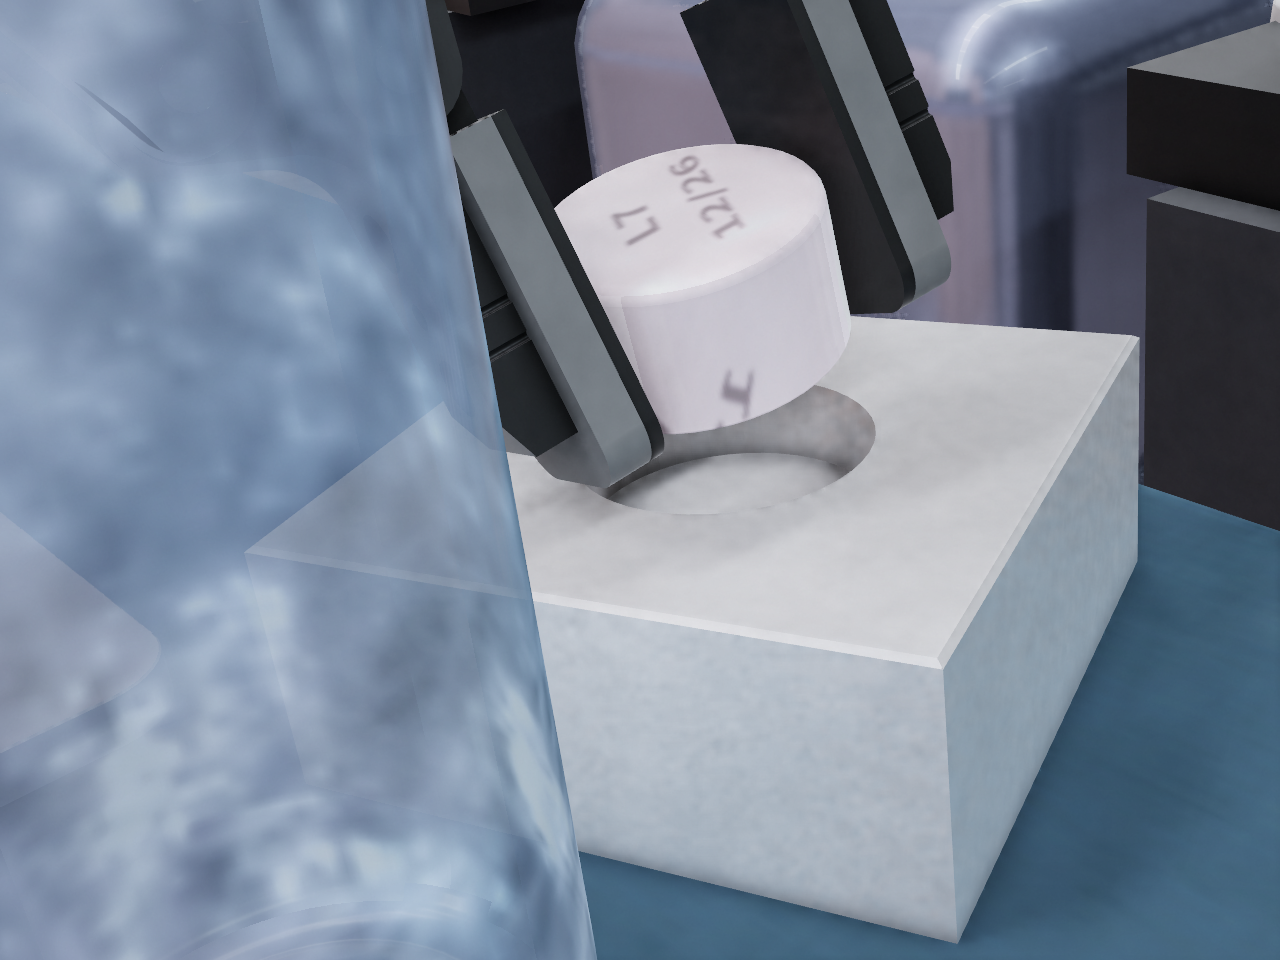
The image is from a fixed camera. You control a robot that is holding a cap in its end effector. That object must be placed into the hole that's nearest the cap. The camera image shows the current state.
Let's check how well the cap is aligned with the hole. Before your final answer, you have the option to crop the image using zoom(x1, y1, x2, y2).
zoom(500, 110, 1020, 630)
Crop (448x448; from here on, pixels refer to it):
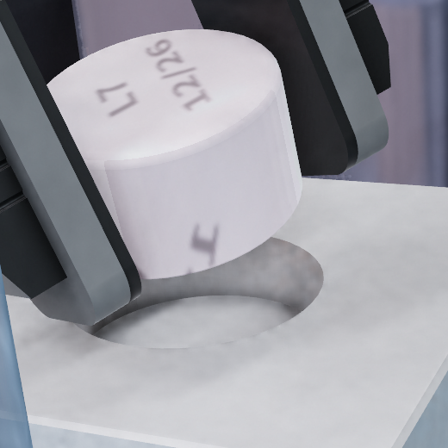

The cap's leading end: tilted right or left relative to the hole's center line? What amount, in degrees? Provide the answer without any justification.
right, 6°

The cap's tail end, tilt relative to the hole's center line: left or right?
left

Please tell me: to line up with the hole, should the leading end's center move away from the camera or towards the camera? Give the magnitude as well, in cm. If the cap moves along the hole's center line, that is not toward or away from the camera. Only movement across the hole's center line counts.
away, 0.4 cm

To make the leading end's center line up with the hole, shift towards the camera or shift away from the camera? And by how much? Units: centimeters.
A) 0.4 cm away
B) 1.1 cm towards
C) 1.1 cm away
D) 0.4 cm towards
A

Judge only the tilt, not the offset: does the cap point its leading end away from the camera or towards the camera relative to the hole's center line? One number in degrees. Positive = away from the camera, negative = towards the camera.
10

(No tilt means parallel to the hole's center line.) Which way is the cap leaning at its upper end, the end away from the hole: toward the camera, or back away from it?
Toward the camera

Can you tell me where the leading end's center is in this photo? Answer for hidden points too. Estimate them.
(178, 204)

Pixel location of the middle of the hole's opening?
(192, 285)

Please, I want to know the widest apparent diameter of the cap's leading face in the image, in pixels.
250 px

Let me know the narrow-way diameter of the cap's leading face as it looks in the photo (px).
133 px

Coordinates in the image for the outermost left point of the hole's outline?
(63, 300)

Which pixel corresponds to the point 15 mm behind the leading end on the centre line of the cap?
(153, 103)

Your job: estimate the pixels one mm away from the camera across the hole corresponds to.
3.2

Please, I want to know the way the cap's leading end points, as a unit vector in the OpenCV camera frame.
[0.23, 0.78, 0.58]

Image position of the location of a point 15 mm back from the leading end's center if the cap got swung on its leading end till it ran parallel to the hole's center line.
(165, 93)

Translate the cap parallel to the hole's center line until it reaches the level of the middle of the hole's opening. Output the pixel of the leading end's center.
(189, 299)

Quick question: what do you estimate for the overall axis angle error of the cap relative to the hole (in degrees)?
12°
